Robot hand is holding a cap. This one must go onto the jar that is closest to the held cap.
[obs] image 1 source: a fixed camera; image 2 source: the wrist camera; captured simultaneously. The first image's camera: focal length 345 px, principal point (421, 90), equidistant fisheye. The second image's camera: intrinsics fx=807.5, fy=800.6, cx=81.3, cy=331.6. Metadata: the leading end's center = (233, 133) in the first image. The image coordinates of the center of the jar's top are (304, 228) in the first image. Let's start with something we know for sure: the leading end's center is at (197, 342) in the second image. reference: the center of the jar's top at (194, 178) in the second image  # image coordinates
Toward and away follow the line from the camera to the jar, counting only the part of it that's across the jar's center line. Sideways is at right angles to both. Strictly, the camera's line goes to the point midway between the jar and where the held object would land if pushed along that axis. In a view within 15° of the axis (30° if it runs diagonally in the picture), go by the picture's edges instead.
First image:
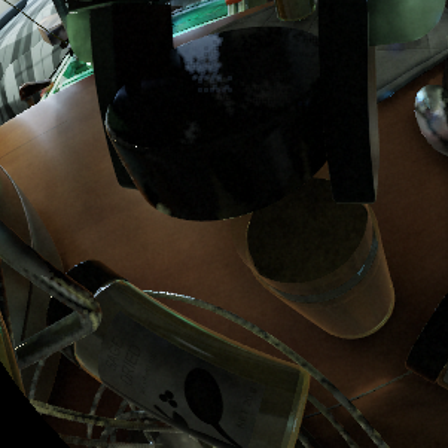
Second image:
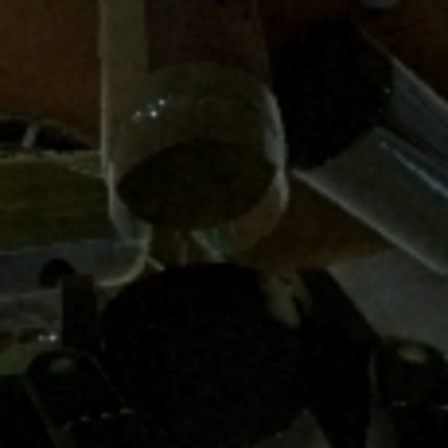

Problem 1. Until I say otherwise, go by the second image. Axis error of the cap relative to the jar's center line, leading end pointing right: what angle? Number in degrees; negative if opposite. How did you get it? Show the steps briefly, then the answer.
Leading end at (197, 342)
10 mm back along its center line: (203, 378)
If it were straight, that would be at (201, 384)
The difference has a component of 2.6 px right
At about 5.13 px/mm, that's 2.6 / 5.13 = 0.5 mm
Its tail end leans asin(0.5 / 10) = 3° that way, so its leading end points left
Final answer: -3

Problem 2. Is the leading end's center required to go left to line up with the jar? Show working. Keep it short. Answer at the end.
Leading end at (197, 342), jar at (194, 178)
Gap along the axis ≈ 45.0 mm
Pushed straight on, it lands at (182, 185)
Its miss has a component of 12.9 px left
Scale that way ≈ 4.3 px/mm
Offset = 12.9 / 4.3 = 3.0 mm
Final answer: no

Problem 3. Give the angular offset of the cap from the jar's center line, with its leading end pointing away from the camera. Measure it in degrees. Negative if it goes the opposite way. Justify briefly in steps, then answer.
If it were straight, the cap would be seen about 57° from end-on
It's seen about 47° from end-on
Its tail end leans 57 - 47 = 10° towards the camera, so its leading end points away from the camera
Final answer: 10

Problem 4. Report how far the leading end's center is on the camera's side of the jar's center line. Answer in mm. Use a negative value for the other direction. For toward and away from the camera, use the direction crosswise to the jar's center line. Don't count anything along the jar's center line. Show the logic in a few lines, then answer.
The second image: leading end at (197, 342), jar at (194, 178)
The first image: leading end at (233, 133), jar at (304, 228)
Let g be the gap along the axis, d the offset away from the second image's camera, and s the offset to the right in the second image
s ≈ -3.0 mm
In the second image it looks 33.2 mm out along the axis: 0.71 g + 0.7 d + 0.01 s = 33.2
In the first image it looks 22.6 mm out along the axis: 0.51 g - 0.79 d - 0.35 s = 22.6
Solving: g = 45.0 mm, d = 1.8 mm
Final answer: -1.8
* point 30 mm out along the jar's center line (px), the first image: (270, 169)
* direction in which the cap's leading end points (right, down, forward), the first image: [-0.01, 0.86, 0.52]
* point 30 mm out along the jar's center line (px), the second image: (205, 278)
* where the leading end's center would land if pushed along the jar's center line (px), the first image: (295, 235)

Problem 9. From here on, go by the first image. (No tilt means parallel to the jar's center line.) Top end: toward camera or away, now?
away

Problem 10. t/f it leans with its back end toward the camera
false

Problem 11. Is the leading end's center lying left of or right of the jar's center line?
left

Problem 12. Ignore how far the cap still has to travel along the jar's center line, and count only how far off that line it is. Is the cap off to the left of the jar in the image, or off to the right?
It's off to the left.
